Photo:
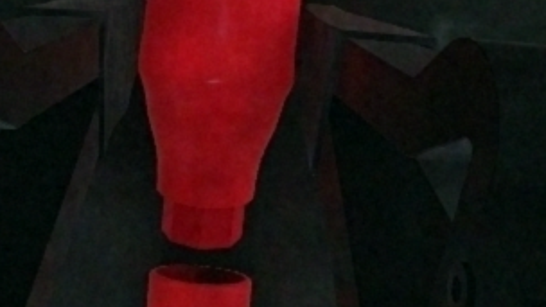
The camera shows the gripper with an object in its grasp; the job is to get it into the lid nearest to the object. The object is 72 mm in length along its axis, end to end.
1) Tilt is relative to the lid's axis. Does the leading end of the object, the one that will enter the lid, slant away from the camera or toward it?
away

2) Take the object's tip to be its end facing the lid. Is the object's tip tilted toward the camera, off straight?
No.

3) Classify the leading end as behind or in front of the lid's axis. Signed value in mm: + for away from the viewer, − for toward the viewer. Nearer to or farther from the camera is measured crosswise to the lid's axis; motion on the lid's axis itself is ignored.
-0.1

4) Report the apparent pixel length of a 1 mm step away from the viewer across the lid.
1.0

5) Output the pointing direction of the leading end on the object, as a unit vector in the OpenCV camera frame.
[-0.08, 0.95, 0.29]

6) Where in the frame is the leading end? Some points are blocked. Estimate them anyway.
(201, 233)

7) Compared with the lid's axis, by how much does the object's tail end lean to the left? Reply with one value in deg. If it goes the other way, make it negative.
-0.6

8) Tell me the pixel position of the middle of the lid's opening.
(200, 274)

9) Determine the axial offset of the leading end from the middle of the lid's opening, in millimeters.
8.3 mm

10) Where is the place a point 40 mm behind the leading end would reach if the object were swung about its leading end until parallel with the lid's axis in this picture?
(217, 32)

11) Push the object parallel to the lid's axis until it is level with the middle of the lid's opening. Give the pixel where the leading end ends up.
(198, 274)
